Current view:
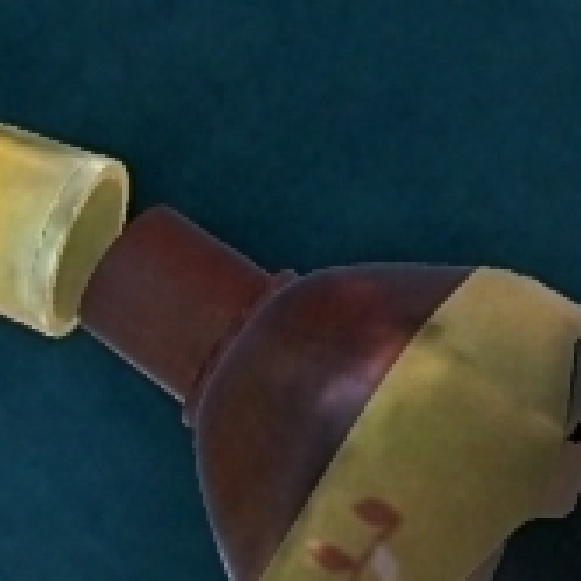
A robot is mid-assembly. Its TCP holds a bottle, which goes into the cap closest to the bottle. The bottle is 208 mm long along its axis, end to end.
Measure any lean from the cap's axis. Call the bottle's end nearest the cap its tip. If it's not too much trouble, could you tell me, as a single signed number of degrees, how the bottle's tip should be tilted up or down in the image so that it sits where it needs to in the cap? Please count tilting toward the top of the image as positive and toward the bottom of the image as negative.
-14°

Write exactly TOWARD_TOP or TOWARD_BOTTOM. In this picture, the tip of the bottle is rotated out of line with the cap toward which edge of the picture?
TOWARD_TOP

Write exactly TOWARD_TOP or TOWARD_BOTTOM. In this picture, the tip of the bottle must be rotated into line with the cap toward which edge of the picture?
TOWARD_BOTTOM

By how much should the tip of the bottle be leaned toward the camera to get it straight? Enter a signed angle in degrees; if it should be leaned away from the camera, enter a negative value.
6°

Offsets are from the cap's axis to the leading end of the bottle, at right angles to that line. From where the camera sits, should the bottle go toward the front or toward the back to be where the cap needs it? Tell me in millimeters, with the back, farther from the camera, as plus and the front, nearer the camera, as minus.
-3.4 mm

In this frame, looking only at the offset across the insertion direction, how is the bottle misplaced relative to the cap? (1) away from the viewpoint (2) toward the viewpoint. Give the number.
1

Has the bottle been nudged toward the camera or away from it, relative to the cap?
Away from it
